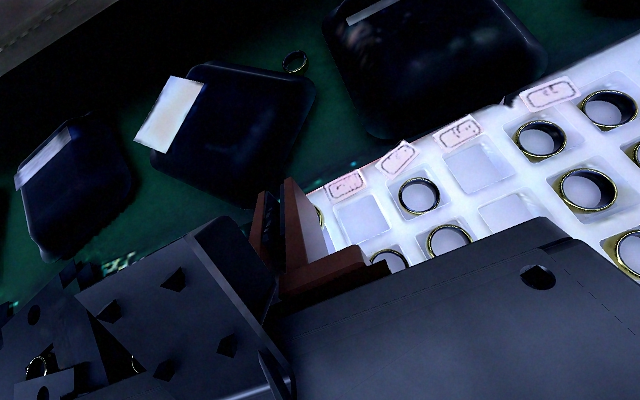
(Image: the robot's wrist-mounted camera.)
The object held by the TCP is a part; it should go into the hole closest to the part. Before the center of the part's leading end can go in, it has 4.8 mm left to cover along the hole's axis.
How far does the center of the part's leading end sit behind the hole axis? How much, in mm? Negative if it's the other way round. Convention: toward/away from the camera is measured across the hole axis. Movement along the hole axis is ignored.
4.3
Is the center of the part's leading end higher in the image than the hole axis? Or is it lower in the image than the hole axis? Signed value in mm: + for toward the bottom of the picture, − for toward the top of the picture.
-10.7
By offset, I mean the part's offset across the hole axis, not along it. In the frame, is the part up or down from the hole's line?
It's up from the line in the frame.
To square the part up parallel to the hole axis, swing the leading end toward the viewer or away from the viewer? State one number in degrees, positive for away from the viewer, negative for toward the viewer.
-4
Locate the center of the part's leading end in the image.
(306, 221)
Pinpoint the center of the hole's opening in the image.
(308, 241)
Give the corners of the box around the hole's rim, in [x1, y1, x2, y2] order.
[283, 212, 337, 270]
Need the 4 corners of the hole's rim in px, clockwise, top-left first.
(283, 230), (320, 212), (337, 252), (297, 270)
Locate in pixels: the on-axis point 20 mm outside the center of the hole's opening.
(297, 237)
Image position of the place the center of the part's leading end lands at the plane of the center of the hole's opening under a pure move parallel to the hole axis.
(309, 222)
